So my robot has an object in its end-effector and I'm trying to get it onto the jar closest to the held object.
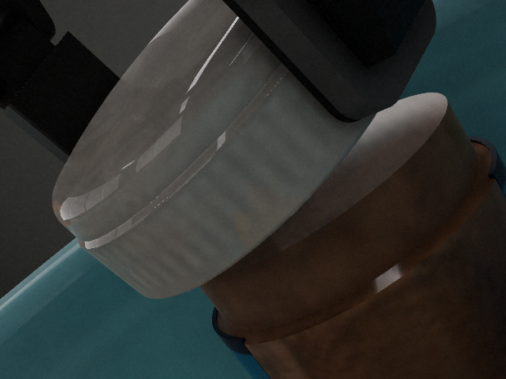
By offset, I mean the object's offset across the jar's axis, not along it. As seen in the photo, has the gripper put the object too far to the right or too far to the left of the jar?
It has put it too far to the left.
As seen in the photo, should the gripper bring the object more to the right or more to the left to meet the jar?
It should bring it more to the right.
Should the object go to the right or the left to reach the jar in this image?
The right
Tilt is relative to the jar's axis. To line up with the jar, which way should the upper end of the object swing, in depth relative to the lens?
Away from the lens
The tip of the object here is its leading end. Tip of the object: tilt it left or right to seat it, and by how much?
Left by 11°
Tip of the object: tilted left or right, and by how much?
Right by 11°
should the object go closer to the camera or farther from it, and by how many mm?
farther from the camera, 8.7 mm
